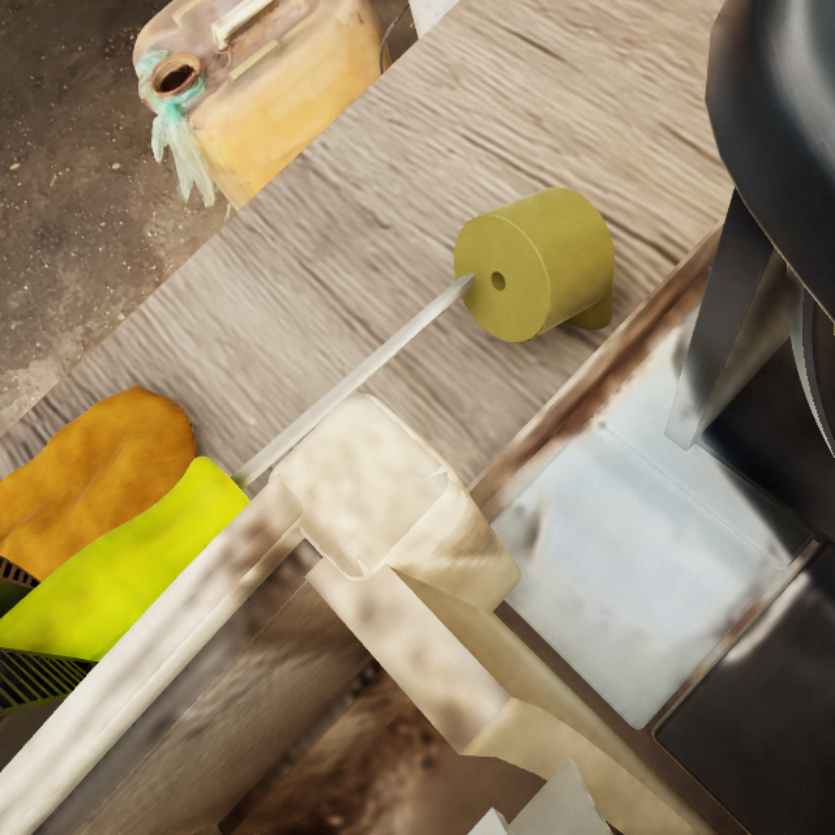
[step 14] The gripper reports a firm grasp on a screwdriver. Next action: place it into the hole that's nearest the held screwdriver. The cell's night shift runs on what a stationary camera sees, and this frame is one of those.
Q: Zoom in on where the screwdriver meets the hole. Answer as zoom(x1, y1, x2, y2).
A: zoom(400, 230, 540, 370)
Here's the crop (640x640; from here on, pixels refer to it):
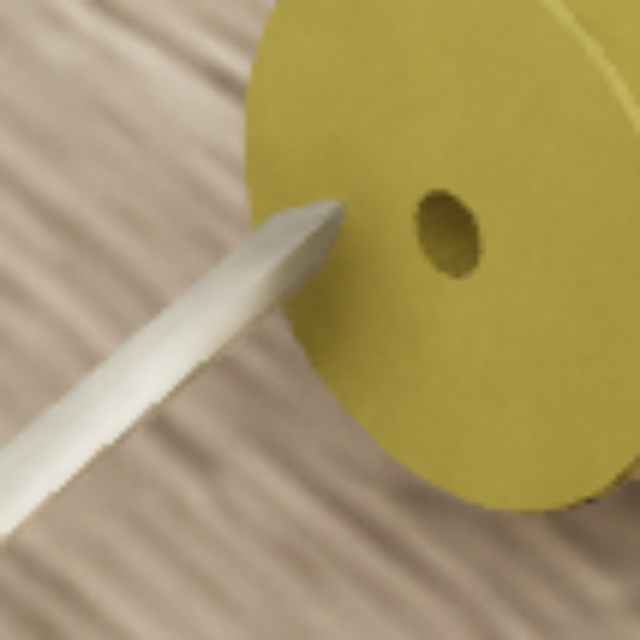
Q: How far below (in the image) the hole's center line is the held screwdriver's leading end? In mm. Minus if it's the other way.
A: -4.8
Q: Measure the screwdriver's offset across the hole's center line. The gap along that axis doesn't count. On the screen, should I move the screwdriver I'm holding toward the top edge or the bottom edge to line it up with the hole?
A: bottom
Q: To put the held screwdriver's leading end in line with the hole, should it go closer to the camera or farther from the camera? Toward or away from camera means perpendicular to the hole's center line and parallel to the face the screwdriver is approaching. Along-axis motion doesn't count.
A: Closer
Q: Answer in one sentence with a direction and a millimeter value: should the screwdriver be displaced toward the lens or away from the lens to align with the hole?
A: It should be displaced 7.9 mm toward the lens.
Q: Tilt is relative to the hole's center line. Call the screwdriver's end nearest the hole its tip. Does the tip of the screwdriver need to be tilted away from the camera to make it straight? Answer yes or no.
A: yes
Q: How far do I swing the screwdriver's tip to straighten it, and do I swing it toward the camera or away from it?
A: 9.1°, away from the camera
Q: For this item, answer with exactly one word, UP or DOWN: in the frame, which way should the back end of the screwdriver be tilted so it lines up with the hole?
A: UP
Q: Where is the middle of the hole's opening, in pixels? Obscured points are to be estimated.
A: (448, 234)
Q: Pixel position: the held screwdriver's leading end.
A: (339, 207)
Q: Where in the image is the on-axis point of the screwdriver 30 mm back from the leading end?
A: (35, 470)
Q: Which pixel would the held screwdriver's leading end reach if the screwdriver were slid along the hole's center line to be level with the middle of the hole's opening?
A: (352, 201)
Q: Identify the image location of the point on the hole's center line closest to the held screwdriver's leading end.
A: (435, 240)
